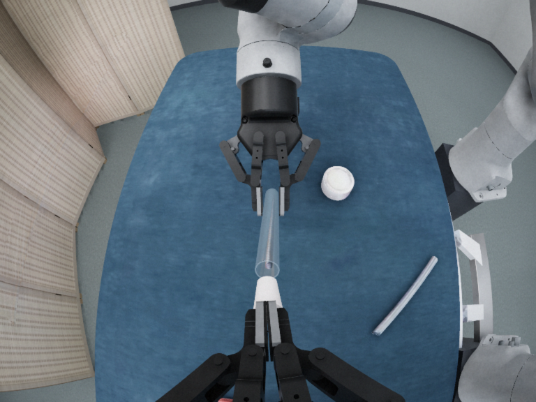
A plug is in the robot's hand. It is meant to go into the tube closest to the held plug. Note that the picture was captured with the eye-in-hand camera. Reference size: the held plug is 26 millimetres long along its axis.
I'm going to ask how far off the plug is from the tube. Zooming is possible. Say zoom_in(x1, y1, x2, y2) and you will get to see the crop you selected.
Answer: zoom_in(220, 240, 320, 340)
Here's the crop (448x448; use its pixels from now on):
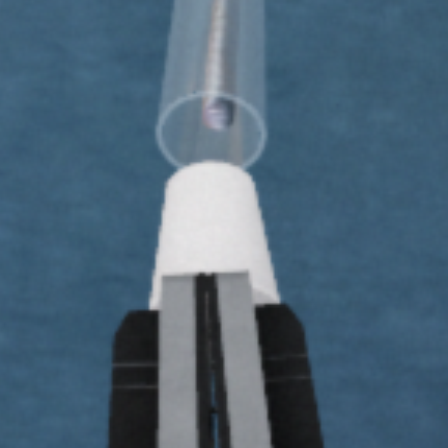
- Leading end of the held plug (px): [210, 185]
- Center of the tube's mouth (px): [211, 137]
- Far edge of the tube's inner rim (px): [209, 174]
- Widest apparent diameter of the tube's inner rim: 96 px
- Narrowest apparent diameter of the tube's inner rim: 76 px
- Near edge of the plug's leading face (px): [212, 159]
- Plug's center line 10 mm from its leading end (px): [212, 233]
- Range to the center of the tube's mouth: 20.5 cm
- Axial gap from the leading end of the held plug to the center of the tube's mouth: 1.92 cm
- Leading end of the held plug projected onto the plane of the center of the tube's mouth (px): [213, 120]
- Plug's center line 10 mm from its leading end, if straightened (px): [208, 223]
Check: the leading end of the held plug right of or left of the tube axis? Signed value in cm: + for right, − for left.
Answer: +0.03
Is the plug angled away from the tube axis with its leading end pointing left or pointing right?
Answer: Left
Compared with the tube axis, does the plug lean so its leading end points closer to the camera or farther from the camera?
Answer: Closer
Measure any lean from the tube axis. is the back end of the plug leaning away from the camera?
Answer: yes
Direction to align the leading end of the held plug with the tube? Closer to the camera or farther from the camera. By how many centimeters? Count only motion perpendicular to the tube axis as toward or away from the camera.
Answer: 0.41 cm farther
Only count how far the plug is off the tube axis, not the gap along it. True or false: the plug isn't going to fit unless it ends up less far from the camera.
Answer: False
